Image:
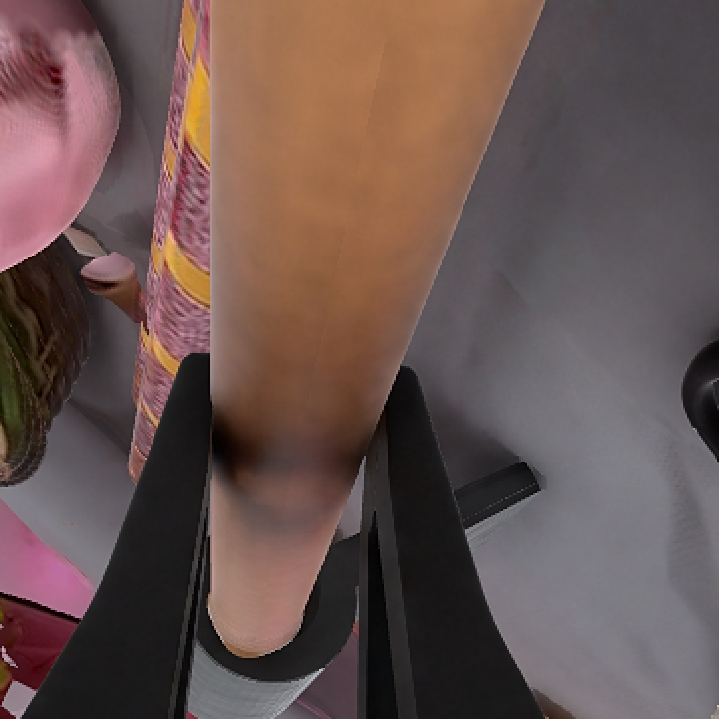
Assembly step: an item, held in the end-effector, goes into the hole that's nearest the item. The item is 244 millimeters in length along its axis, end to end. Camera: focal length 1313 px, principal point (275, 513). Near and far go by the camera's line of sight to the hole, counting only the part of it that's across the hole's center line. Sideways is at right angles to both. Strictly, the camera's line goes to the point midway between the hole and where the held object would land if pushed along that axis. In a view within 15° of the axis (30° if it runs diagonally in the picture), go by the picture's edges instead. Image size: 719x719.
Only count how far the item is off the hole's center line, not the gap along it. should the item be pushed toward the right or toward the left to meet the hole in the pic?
toward the right
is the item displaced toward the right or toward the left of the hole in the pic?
toward the left
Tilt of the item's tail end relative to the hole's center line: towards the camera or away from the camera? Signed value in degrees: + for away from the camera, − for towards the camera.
-6.8
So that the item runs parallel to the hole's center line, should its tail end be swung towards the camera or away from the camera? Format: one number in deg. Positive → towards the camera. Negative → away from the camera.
-6.8
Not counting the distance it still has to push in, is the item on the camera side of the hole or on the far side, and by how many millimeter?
On the camera side, 5.2 mm.
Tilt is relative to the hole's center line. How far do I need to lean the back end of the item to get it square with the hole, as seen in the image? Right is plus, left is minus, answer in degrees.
3.4°
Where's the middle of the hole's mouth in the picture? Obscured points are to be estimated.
(271, 596)
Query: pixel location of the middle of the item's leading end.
(255, 609)
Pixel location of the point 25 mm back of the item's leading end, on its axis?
(260, 585)
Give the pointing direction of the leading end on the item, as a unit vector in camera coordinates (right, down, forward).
[-0.05, 0.24, 0.97]
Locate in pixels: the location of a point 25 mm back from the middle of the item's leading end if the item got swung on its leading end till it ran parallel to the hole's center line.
(275, 575)
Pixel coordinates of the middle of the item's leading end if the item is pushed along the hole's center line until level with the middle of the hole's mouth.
(252, 614)
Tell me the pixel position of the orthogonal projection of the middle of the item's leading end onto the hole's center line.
(274, 590)
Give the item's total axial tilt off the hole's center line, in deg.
7.6
